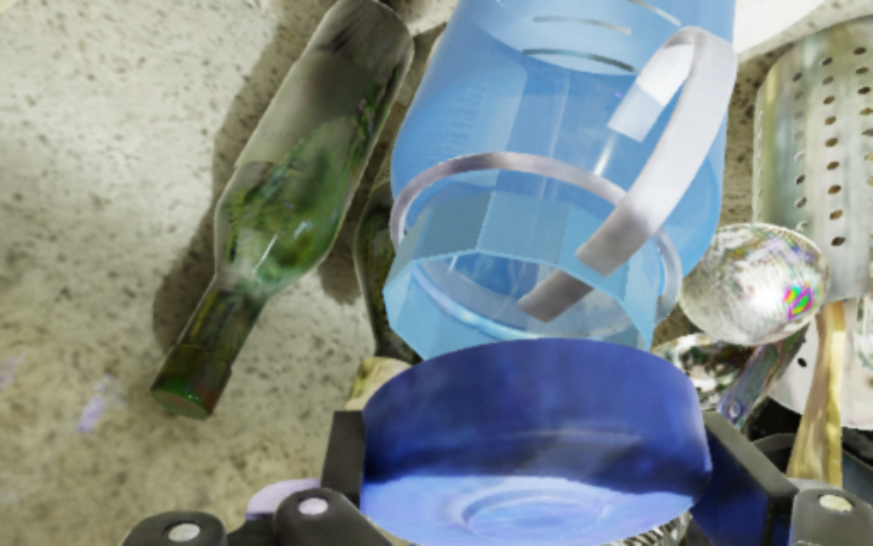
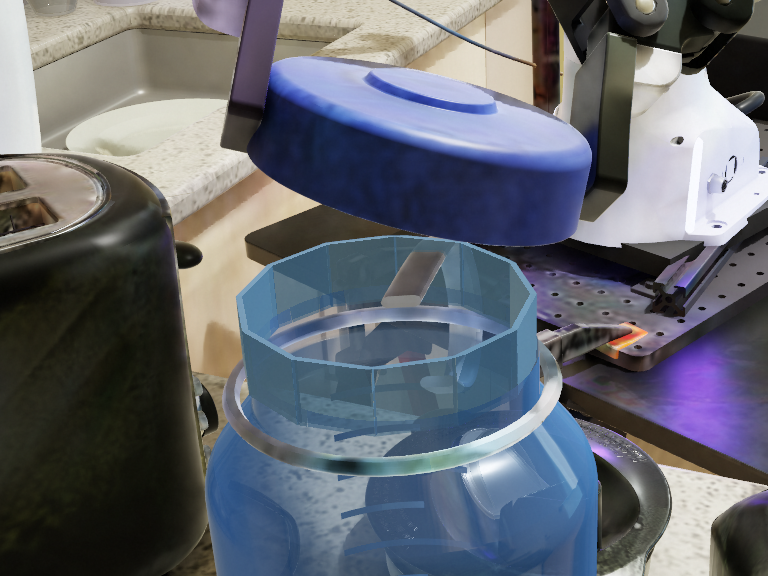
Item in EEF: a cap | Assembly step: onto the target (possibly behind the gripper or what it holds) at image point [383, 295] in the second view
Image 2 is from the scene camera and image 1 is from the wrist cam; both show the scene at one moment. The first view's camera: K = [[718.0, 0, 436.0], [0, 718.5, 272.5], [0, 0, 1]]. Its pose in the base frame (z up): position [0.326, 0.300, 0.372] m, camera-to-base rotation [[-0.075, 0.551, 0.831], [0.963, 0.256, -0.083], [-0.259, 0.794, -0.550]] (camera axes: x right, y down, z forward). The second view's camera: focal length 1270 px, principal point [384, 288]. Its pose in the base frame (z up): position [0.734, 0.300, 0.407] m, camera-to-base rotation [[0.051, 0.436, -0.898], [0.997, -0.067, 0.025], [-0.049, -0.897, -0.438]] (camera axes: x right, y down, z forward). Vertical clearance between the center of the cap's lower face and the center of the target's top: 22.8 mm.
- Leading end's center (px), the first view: [527, 417]
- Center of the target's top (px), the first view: [510, 334]
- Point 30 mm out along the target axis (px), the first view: [483, 447]
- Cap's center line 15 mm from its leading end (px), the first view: [534, 483]
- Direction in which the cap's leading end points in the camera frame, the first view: [-0.02, -0.80, 0.60]
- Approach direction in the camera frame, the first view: [0.26, -0.79, 0.55]
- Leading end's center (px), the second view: [412, 188]
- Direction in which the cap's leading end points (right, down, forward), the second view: [-0.22, 0.91, 0.36]
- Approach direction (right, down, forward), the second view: [0.05, 0.90, 0.44]
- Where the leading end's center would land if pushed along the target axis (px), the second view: [416, 282]
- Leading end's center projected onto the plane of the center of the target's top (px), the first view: [545, 331]
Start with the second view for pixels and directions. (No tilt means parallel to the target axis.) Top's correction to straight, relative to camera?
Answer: 4° toward the camera.
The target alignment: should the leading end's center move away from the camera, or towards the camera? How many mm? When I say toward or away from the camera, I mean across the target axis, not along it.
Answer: 5.9 mm towards
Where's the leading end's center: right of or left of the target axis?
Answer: Right
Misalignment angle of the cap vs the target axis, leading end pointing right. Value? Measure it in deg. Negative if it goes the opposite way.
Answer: -16
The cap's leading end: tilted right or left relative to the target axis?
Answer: Left
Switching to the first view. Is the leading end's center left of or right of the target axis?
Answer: Right
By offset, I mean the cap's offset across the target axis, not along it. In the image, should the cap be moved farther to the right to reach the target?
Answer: No
